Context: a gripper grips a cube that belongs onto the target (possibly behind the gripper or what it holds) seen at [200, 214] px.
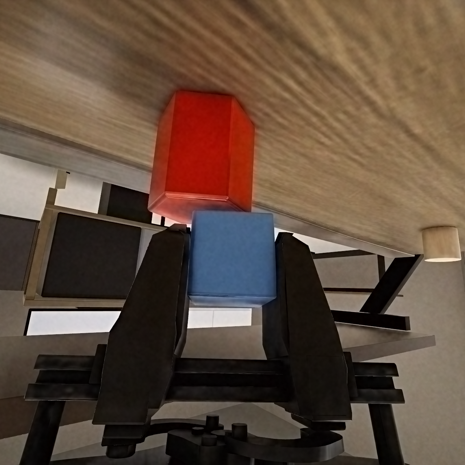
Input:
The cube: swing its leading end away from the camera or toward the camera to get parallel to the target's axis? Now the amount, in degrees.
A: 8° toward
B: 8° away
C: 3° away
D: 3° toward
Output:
A

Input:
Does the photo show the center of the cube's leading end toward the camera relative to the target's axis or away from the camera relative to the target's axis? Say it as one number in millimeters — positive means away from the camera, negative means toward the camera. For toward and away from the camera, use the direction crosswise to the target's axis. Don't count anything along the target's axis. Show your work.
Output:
Leading end at [230, 227], target at [200, 214]
Gap along the axis ≈ 5.2 mm
Pushed straight on, it lands at [231, 214]
Its miss has a component of 2.1 px toward the camera
Scale that way ≈ 0.71 px/mm
Offset = 2.1 / 0.71 = 3.0 mm
=> -3.0

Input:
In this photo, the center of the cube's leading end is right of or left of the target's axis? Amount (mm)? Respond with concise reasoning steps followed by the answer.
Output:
Leading end at [230, 227], target at [200, 214]
Gap along the axis ≈ 5.2 mm
Pushed straight on, it lands at [231, 214]
Its miss has a component of 31.4 px right
Scale that way ≈ 2.49 px/mm
Offset = 31.4 / 2.49 = 12.6 mm
=> 12.6 mm right

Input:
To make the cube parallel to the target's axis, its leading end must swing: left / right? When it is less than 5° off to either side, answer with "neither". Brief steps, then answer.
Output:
Leading end at [230, 227]
20 mm back along its center line: [229, 277]
If it were straight, that would be at [228, 278]
The difference has a component of 0.5 px right
At about 2.68 px/mm, that's 0.5 / 2.68 = 0.2 mm
Its tail end leans asin(0.2 / 20) = 1° that way, so its leading end points left
=> neither
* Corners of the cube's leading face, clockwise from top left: [192, 208], [274, 212], [260, 241], [197, 238]
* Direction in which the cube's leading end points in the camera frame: [0.03, -0.93, 0.36]
